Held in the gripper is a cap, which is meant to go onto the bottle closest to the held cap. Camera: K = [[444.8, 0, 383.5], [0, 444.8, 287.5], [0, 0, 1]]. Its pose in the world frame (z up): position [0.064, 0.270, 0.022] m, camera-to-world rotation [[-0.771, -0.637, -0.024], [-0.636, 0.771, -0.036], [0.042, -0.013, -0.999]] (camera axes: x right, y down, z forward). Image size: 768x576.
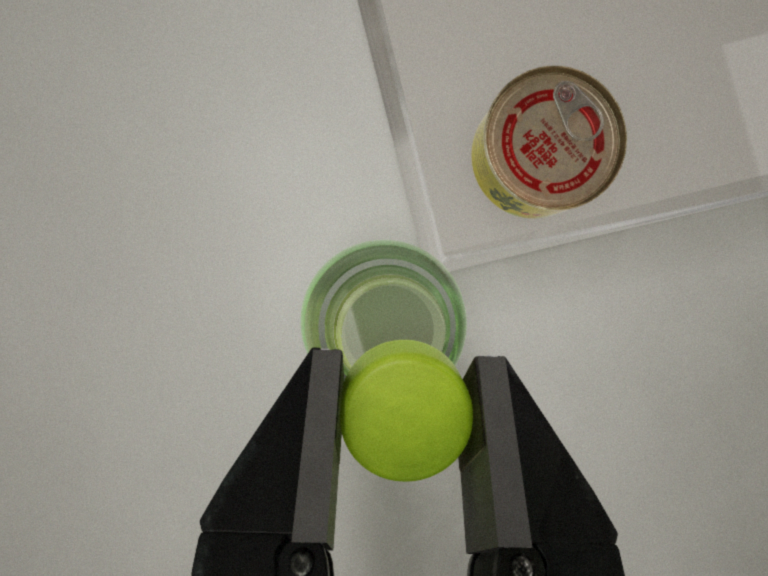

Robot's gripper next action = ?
Swing the cap's tail end 8° up in the image, pivoting on its leading end. Shift the cap 2.2 mm left and 15.3 mm up in the image. Then slide it straight on.

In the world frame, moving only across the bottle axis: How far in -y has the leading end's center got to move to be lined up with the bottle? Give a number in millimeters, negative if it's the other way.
10.4

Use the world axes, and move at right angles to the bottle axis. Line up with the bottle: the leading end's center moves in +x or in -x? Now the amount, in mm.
+x, 11.4 mm

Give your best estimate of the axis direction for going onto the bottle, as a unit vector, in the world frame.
[0.00, 0.00, -1.00]

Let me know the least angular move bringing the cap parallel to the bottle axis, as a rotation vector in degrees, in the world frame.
[6, 5, 0]
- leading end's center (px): (403, 399)
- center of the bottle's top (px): (393, 335)
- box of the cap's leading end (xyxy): [341, 339, 464, 458]
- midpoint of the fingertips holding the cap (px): (404, 377)
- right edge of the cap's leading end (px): (464, 399)
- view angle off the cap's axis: 22°

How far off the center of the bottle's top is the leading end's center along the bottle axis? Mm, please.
Hard to tell when looking along the axis: roughly 0 to 8 mm. A look from the side would help.
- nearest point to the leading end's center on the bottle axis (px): (393, 336)
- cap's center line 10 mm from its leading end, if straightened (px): (406, 410)
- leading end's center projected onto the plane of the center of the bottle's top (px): (402, 397)
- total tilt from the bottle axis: 8°
